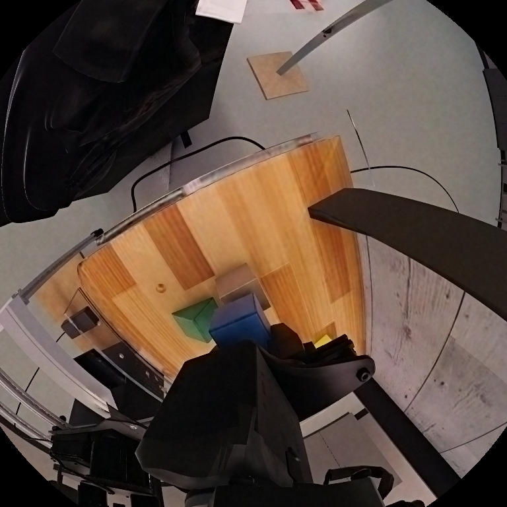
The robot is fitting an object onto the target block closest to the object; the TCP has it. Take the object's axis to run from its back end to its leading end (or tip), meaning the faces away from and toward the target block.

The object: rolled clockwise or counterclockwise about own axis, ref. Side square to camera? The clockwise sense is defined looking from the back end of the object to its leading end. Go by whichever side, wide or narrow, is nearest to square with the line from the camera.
Counterclockwise
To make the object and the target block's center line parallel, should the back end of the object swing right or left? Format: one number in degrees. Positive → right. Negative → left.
9
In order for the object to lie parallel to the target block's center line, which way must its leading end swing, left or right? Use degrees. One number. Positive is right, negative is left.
-9
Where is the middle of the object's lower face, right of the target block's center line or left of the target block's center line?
Left
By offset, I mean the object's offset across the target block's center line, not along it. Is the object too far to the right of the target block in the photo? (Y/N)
N
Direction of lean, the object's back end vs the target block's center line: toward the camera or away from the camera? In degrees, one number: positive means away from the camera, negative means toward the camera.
-15
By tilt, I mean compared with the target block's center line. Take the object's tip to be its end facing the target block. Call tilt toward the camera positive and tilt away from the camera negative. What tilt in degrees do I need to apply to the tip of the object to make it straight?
+15°
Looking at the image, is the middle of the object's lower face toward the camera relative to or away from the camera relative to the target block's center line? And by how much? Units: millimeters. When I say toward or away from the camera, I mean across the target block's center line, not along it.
Away, 15 mm
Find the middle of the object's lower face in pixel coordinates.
(253, 336)
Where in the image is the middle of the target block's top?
(246, 303)
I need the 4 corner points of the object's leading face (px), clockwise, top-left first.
(213, 309), (253, 291), (288, 357), (253, 371)
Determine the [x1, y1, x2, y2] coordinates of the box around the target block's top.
[218, 277, 272, 325]
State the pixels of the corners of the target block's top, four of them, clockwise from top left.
(218, 298), (257, 277), (272, 307), (237, 325)
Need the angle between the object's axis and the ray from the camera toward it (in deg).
33°
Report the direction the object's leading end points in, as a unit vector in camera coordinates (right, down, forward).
[-0.05, -0.17, 0.98]
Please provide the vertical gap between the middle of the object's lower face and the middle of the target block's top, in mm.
18 mm
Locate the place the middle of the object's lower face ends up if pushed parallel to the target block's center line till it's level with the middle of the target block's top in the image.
(246, 320)
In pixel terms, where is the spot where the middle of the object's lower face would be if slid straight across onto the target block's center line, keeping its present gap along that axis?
(254, 318)
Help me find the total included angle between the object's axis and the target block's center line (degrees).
17°
